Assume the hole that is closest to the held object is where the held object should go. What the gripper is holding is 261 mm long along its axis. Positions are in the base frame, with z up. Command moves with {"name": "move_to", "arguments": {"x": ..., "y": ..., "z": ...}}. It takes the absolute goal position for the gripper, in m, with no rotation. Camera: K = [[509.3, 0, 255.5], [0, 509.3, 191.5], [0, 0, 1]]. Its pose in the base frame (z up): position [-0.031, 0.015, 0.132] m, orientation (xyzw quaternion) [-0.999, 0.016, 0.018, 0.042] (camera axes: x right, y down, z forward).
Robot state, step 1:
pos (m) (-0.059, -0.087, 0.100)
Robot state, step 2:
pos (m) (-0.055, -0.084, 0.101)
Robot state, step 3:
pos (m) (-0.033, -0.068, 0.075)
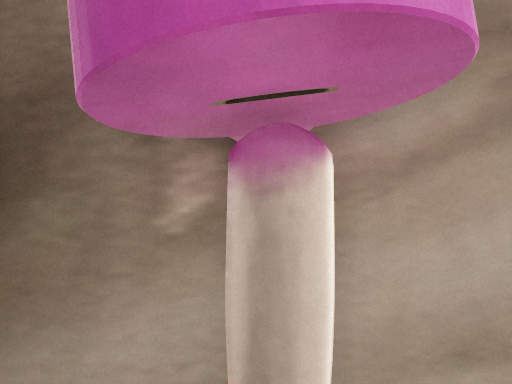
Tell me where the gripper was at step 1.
(-0.059, -0.087, 0.100)
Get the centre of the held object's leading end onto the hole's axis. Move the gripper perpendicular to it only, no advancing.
{"name": "move_to", "arguments": {"x": -0.033, "y": -0.068, "z": 0.075}}
